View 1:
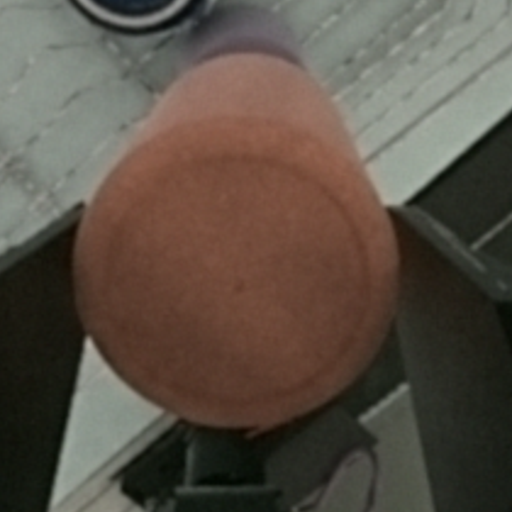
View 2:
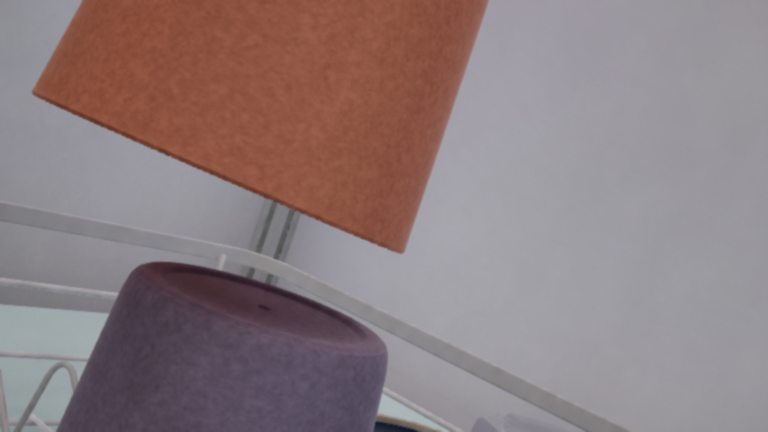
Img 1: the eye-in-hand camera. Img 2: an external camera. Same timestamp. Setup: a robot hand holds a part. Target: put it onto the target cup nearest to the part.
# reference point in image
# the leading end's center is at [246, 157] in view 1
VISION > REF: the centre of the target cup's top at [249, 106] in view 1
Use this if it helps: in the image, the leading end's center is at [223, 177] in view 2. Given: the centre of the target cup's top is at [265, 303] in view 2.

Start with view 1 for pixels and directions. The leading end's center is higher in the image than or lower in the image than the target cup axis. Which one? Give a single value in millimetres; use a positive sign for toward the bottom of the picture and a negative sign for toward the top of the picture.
18

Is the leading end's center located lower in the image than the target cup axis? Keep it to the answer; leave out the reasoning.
yes

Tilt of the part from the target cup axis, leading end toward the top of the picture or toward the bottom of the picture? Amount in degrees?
5° down

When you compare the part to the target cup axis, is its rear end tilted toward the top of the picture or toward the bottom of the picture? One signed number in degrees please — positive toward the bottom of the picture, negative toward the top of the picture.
-5

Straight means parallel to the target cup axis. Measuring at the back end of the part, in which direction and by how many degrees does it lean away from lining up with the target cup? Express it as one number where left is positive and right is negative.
+3°

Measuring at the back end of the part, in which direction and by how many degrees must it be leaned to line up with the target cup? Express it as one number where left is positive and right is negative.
-3°
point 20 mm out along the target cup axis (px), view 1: [251, 115]
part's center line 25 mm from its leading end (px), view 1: [245, 170]
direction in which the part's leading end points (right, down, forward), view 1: [0.01, -0.19, 0.98]
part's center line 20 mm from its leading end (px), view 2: [259, 95]
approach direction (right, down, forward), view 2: [-0.32, 0.94, 0.05]
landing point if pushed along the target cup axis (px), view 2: [190, 278]
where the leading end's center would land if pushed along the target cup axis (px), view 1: [245, 143]

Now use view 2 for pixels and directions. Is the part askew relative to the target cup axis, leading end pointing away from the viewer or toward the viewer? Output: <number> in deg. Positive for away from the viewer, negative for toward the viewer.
-3

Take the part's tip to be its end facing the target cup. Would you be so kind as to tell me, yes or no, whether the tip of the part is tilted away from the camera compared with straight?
No
